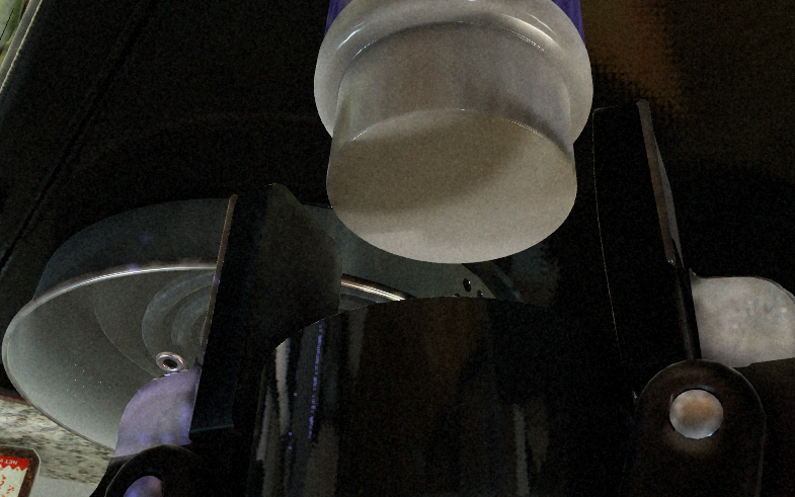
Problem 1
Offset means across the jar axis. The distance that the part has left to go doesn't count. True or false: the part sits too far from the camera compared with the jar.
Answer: False
